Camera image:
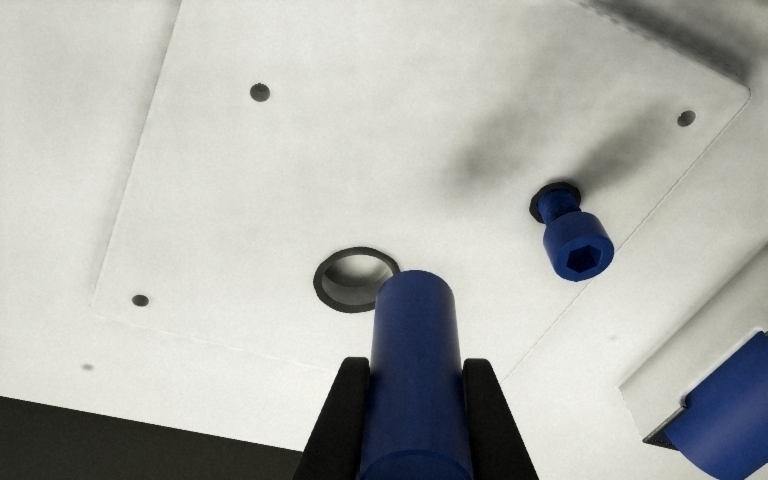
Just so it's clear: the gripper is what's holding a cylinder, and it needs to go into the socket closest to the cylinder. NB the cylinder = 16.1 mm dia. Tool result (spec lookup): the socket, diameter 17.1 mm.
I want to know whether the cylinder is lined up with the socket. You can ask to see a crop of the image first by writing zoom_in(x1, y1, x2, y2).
zoom_in(210, 40, 650, 480)
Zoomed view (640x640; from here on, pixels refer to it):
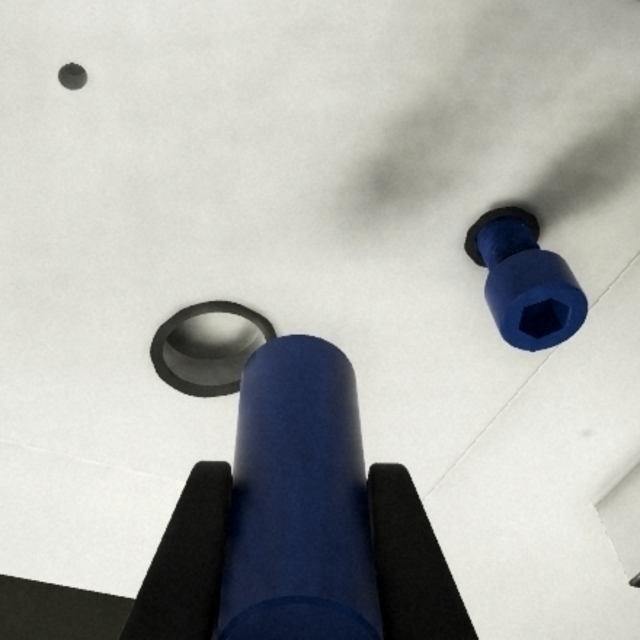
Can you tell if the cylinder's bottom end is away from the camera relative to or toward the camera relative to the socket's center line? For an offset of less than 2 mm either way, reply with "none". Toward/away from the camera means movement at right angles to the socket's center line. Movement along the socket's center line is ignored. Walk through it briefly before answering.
Leading end at (298, 382), socket at (215, 352)
Gap along the axis ≈ 20.6 mm
Pushed straight in, it lands at (280, 290)
Its miss has a component of 51.9 px toward the camera
Scale that way ≈ 4.67 px/mm
Offset = 51.9 / 4.67 = 11.1 mm
Final answer: toward
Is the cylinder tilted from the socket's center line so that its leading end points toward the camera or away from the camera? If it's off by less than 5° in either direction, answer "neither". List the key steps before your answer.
If it were straight, the cylinder would be seen about 45° from end-on
It's seen about 32° from end-on
Its rear end leans 45 - 32 = 13° toward the camera, so its leading end points away from the camera
Final answer: away
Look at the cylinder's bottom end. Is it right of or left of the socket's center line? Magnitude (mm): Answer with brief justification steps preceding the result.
Leading end at (298, 382), socket at (215, 352)
Gap along the axis ≈ 20.6 mm
Pushed straight in, it lands at (280, 290)
Its miss has a component of 73.7 px right
Scale that way ≈ 6.23 px/mm
Offset = 73.7 / 6.23 = 11.8 mm
Final answer: right, 11.8 mm
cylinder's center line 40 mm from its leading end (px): (299, 590)
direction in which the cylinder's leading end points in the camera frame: [0.04, -0.46, 0.89]
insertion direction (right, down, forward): [-0.10, -0.63, 0.77]
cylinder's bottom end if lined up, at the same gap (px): (224, 447)
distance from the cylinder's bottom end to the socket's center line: 16.2 mm
